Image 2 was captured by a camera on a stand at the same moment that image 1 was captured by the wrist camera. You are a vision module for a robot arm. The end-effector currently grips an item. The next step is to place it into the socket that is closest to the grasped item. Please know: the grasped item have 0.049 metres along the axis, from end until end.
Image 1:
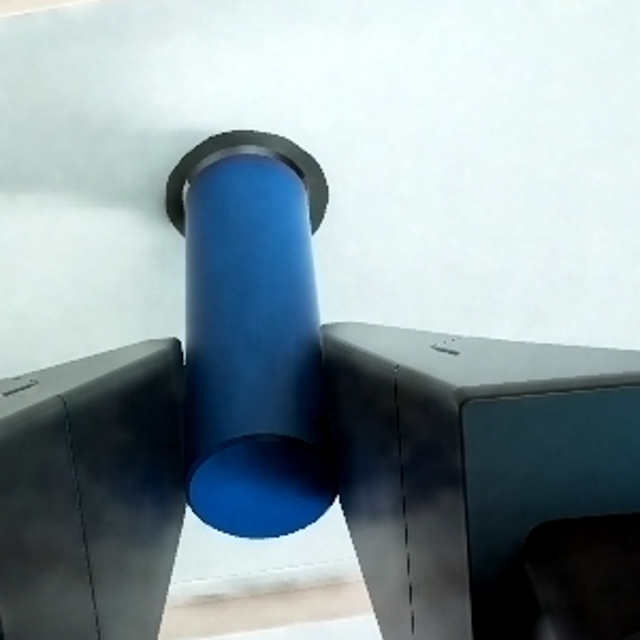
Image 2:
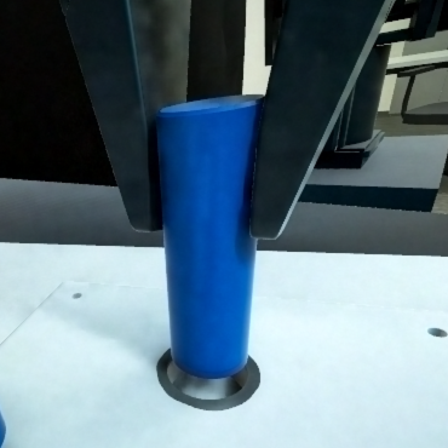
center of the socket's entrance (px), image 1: (246, 198)
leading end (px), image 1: (246, 201)
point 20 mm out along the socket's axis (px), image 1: (250, 296)
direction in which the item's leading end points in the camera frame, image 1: [-0.04, -0.58, 0.82]
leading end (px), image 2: (208, 354)
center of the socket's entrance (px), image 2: (206, 369)
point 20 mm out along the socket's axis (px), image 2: (205, 292)
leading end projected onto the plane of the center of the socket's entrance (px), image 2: (208, 364)
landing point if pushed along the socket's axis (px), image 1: (245, 187)
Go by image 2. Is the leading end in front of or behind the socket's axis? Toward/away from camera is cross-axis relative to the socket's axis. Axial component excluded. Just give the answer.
behind
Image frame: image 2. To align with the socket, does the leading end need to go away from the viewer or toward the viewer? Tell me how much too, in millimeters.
1.7 mm toward
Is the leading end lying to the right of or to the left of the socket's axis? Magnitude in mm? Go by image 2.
0.5 mm right
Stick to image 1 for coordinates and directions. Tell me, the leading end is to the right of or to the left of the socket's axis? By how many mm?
0.1 mm left
